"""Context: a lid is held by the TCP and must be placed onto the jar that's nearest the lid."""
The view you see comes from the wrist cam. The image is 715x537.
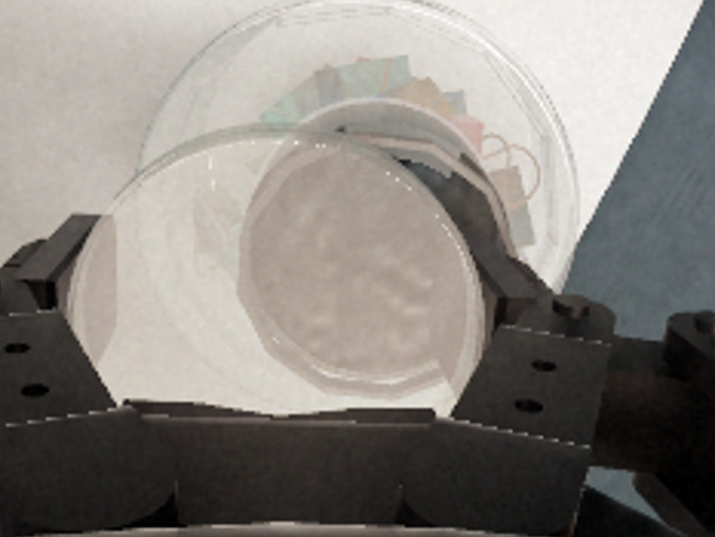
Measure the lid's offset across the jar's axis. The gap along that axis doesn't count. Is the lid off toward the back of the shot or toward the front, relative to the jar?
Toward the front

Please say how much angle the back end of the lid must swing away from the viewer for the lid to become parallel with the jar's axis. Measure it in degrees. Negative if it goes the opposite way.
1

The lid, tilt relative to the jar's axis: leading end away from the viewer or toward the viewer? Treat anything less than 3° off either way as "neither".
neither

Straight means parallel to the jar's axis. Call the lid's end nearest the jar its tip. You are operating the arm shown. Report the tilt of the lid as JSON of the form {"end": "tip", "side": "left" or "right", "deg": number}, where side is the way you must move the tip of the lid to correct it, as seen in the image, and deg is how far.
{"end": "tip", "side": "right", "deg": 5}
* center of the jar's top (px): (376, 275)
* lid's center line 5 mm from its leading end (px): (275, 335)
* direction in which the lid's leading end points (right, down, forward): [-0.04, -0.29, 0.96]
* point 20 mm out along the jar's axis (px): (378, 317)
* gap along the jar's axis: 33.6 mm
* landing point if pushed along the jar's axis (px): (292, 249)
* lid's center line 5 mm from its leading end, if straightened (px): (271, 336)
